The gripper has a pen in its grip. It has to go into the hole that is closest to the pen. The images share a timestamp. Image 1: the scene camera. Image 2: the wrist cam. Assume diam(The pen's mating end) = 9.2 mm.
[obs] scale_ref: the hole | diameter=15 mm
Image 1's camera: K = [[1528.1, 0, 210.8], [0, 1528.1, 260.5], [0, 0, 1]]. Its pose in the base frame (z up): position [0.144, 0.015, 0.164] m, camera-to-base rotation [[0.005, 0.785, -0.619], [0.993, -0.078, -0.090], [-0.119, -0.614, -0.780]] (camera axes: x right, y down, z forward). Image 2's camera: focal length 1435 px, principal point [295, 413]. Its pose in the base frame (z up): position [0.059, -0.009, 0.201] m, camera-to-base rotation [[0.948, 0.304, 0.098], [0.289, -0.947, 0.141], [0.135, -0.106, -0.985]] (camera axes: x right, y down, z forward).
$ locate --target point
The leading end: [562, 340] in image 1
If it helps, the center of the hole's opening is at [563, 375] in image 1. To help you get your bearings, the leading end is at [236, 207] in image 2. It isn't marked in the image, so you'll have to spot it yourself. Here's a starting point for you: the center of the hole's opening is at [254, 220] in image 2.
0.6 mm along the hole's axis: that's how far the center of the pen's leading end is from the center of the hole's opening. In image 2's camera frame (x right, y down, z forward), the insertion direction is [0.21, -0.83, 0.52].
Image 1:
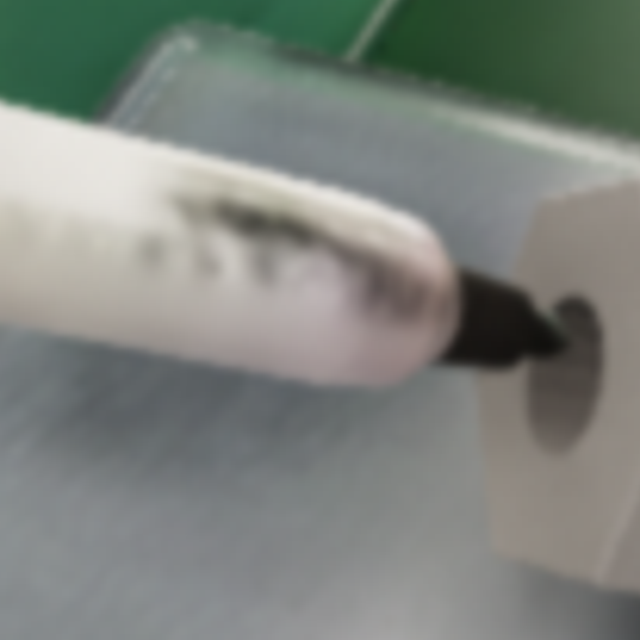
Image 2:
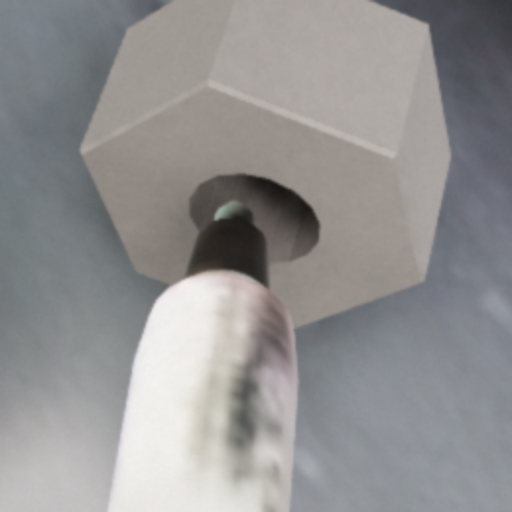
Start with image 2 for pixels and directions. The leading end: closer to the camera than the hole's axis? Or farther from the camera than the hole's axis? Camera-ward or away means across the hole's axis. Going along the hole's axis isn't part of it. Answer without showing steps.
Closer

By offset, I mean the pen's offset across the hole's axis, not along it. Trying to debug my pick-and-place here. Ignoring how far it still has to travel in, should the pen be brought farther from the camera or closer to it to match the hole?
Farther

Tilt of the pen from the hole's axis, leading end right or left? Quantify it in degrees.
Left, 7°

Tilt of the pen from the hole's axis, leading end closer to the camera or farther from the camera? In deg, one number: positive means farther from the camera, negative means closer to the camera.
12

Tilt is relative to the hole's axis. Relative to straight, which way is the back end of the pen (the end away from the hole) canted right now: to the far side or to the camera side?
Camera side
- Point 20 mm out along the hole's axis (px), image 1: [361, 341]
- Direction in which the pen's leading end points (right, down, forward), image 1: [0.88, 0.20, 0.44]
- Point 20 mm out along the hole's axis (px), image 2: [211, 364]
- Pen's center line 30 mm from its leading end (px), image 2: [212, 407]
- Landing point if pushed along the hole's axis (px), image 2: [237, 203]
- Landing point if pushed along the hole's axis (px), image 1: [568, 341]

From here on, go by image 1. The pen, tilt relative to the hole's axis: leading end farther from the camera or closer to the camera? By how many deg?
Farther, 13°

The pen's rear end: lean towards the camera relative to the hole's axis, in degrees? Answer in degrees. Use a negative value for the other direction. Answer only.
13
